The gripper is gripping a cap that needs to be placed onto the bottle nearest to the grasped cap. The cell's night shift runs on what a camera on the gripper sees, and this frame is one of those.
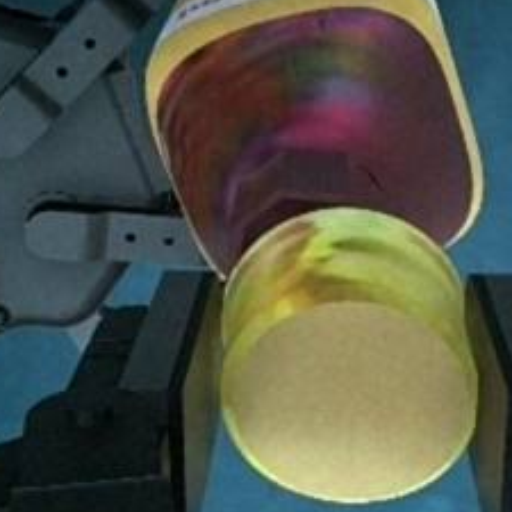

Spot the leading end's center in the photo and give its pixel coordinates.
[344, 316]

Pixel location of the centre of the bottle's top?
[306, 266]

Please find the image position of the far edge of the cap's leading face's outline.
[340, 421]

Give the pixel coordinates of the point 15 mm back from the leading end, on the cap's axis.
[346, 372]

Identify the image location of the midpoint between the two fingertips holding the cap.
[342, 360]

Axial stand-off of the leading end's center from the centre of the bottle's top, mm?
29.1 mm

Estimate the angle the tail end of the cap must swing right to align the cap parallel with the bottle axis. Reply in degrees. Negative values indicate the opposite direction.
-1

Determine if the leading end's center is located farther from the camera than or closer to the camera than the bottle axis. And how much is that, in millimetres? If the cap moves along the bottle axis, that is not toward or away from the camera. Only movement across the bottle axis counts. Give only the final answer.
6.6 mm closer

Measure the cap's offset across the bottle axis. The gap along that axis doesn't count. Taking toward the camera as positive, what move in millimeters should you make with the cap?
-6.6 mm
